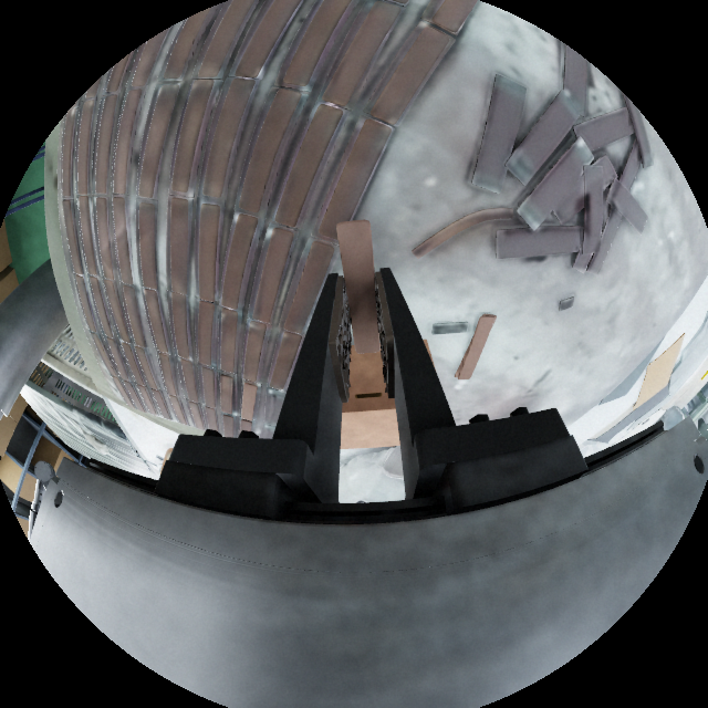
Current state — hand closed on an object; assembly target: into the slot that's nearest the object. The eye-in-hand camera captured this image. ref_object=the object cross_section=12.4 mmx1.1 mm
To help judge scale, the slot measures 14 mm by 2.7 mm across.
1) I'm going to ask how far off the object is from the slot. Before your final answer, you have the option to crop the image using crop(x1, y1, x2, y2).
crop(290, 250, 450, 410)
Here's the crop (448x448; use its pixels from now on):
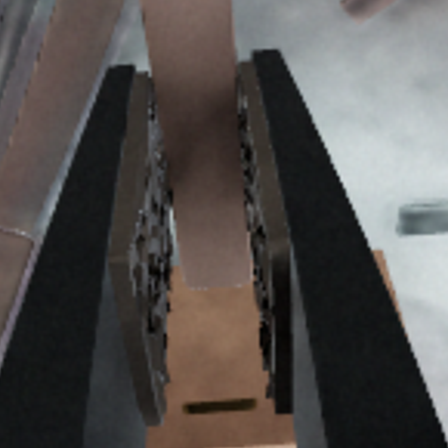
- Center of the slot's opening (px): (219, 406)
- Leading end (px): (218, 288)
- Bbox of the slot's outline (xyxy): [185, 399, 252, 413]
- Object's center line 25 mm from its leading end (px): (205, 173)
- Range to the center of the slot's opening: 15.0 cm
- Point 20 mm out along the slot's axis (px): (211, 343)
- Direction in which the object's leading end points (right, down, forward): [0.11, 0.71, 0.69]
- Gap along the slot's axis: 30.3 mm
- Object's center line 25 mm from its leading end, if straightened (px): (205, 174)
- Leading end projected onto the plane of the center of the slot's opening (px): (229, 390)
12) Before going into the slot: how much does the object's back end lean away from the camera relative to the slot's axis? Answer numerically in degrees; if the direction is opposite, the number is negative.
0
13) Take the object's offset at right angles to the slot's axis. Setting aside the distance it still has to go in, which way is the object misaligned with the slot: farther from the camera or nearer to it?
Farther
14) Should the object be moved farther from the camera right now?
No
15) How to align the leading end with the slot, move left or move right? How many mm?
2.4 mm left
